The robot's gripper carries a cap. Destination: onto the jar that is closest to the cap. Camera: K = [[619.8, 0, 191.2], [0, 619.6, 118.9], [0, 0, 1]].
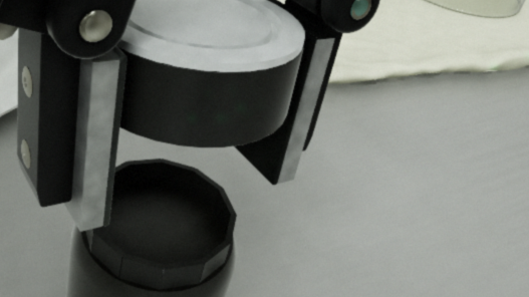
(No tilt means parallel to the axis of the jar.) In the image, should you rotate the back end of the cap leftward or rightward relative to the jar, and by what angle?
Rightward, 2.9°

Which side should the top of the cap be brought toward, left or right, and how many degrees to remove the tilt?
Right, 2.9°

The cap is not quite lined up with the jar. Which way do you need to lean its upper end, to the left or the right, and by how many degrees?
To the right, 2.9°

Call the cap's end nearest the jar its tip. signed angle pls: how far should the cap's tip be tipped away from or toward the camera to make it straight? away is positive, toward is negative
+6.4°
